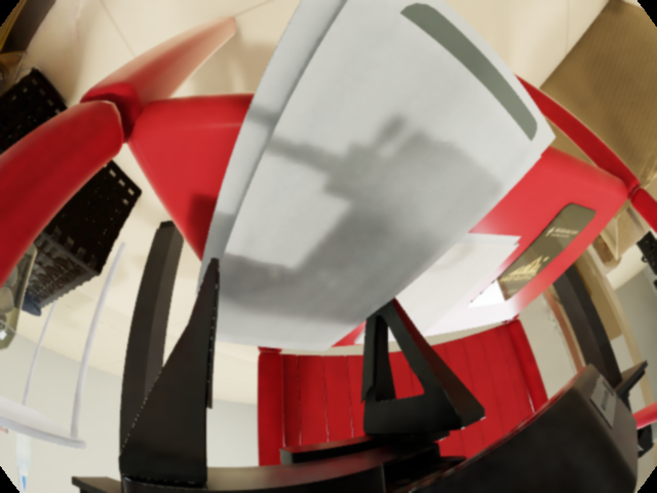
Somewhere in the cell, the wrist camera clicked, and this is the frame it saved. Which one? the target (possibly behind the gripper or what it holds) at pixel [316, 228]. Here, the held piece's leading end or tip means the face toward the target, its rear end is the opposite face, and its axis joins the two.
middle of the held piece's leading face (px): [338, 262]
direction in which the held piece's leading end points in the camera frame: [-0.15, -0.75, 0.65]
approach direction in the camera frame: [-0.13, -0.78, 0.61]
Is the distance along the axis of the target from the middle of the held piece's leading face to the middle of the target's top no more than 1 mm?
no
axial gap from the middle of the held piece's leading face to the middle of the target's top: 18 mm
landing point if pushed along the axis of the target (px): [331, 228]
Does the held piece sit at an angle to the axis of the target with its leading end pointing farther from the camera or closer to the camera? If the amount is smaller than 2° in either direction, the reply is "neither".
farther
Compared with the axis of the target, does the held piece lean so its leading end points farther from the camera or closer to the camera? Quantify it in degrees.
3° farther
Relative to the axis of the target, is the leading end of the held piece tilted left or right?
left
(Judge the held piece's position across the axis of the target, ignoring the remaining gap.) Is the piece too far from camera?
Yes
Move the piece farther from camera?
No
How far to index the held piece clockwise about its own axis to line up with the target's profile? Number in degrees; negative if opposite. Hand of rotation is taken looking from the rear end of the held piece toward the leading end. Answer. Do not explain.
-1
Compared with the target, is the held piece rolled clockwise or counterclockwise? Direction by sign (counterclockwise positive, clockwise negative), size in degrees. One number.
-1
